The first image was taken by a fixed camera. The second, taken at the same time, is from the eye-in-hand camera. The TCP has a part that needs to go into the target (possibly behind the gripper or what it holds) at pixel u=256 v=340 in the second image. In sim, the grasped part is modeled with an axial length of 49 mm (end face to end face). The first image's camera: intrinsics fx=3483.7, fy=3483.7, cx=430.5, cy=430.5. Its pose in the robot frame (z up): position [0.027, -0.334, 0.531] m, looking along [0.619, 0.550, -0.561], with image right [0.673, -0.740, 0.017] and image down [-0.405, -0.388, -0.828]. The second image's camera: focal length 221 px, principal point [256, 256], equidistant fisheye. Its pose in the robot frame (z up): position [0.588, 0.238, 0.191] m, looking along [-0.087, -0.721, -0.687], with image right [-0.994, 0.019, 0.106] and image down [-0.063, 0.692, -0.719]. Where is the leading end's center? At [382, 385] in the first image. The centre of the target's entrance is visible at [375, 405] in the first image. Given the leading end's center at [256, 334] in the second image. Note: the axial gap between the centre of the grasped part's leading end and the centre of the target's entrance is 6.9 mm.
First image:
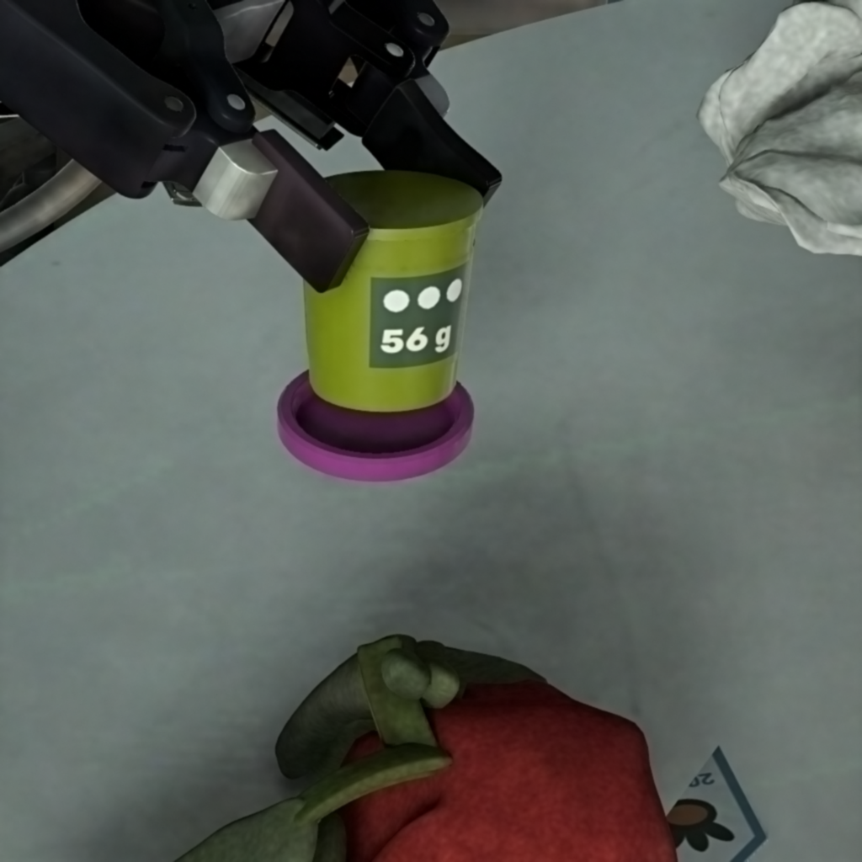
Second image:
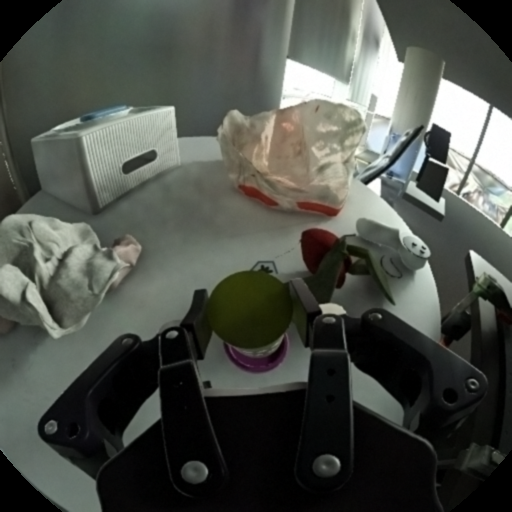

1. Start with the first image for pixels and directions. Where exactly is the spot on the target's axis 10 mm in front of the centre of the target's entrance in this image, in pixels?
[376, 372]

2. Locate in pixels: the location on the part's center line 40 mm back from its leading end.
[384, 236]

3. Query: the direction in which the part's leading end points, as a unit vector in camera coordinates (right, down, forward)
[-0.02, 0.93, 0.38]

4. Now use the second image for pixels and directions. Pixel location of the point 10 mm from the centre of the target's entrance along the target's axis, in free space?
[257, 334]

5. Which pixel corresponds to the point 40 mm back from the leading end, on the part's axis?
[254, 312]

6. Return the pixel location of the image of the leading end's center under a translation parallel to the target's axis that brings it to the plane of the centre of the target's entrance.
[255, 337]

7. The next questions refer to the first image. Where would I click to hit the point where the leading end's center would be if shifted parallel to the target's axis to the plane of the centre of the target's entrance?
[382, 408]

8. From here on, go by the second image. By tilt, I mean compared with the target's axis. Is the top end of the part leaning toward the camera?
Yes

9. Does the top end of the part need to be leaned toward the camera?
No

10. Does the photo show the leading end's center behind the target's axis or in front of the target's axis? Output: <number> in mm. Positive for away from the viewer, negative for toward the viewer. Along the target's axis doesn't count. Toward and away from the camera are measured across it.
2

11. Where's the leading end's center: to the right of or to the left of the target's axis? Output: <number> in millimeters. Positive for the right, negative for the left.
-1

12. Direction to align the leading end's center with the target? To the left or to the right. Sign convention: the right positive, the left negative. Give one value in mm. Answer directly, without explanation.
1

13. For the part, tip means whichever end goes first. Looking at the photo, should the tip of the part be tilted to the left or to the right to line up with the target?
To the left.

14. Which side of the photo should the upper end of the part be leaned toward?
The right.
